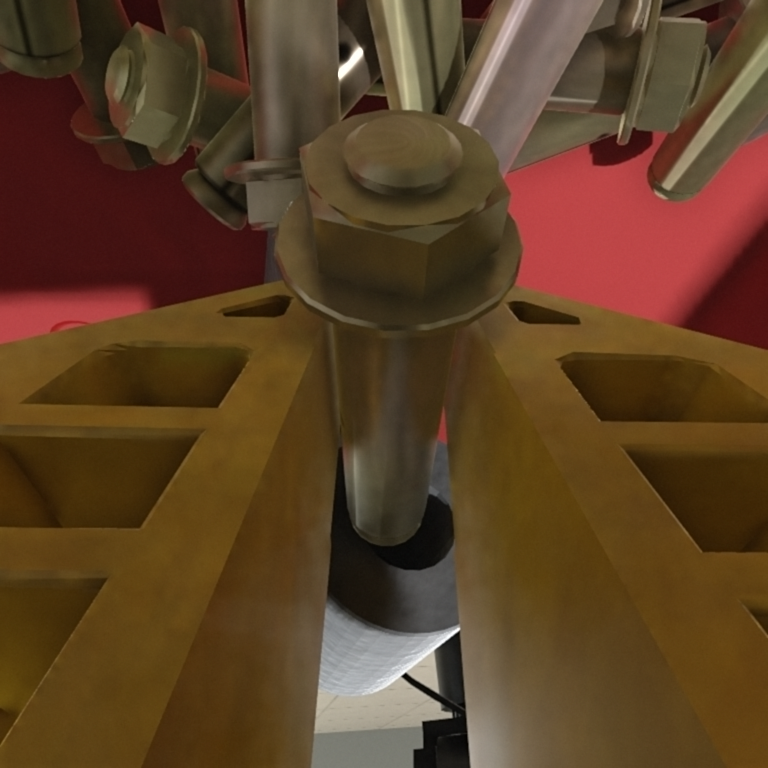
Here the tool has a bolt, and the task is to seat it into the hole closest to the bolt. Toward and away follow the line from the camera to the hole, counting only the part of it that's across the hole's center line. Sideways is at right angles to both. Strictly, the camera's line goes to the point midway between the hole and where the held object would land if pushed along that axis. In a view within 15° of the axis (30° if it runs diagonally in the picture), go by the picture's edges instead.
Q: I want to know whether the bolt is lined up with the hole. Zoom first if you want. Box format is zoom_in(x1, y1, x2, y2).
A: zoom_in(230, 270, 590, 630)
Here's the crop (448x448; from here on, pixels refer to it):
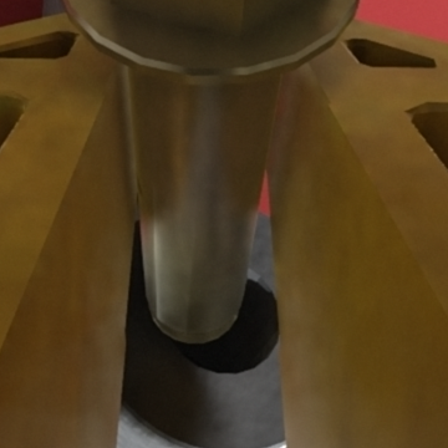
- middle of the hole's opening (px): [222, 313]
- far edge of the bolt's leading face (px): [215, 264]
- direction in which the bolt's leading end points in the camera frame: [-0.02, 0.58, 0.81]
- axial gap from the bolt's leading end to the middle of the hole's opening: 3 mm
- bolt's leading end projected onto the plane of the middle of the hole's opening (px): [188, 312]
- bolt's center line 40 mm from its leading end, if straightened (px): [307, 90]

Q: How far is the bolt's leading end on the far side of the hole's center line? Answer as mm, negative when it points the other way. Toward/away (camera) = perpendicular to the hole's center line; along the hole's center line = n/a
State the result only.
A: -2

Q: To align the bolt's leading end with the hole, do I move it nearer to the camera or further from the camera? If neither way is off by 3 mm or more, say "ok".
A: ok

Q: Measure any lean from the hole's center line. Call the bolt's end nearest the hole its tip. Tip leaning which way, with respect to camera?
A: Away from the camera.

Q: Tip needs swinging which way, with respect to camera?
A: Toward the camera.
